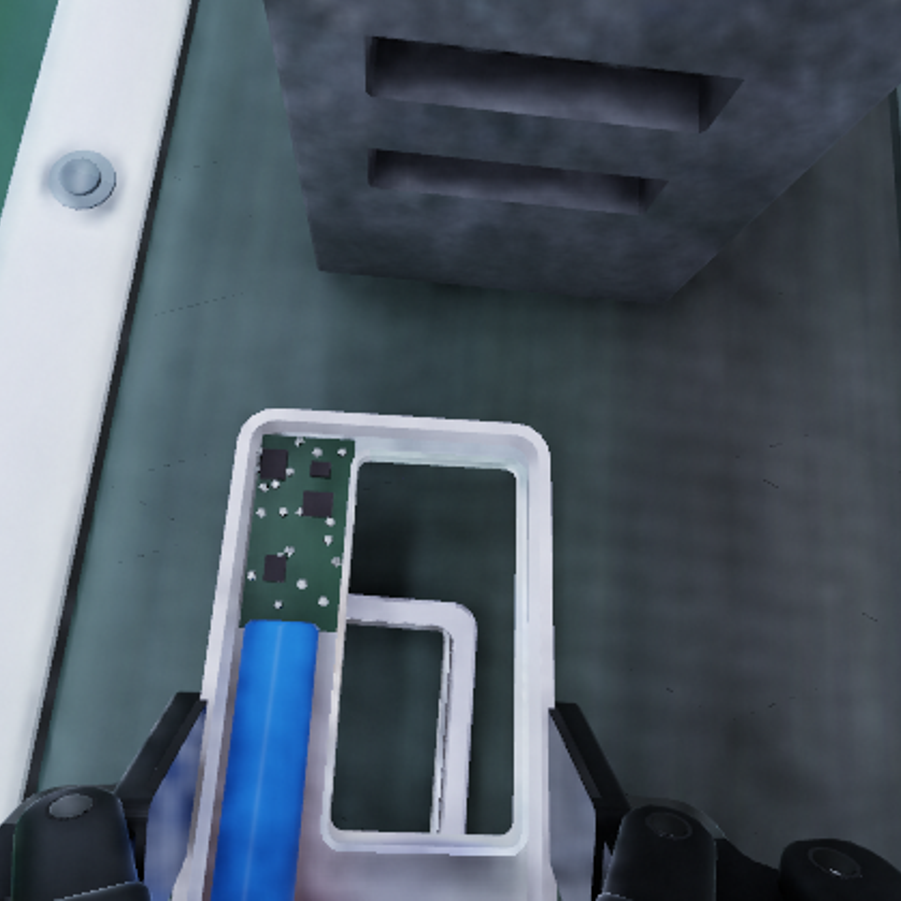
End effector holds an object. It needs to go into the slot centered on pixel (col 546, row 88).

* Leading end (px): (397, 423)
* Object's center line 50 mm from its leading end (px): (381, 678)
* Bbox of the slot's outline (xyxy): [364, 35, 745, 133]
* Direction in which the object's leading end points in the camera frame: [0.04, -0.95, 0.32]
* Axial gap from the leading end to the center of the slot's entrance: 59.7 mm
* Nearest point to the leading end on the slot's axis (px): (534, 396)
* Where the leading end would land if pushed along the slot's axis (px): (419, 169)
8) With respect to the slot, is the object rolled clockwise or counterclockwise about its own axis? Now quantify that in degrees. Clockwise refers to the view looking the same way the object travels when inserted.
0 deg
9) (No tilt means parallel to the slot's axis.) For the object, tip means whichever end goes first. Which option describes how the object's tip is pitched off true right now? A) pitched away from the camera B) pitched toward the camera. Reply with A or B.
A
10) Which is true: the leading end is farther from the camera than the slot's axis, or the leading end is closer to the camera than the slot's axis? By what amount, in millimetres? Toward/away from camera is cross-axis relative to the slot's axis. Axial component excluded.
Farther, 31.3 mm
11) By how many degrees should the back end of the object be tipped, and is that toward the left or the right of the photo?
2°, toward the left.
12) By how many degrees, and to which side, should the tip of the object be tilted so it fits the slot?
2° to the right
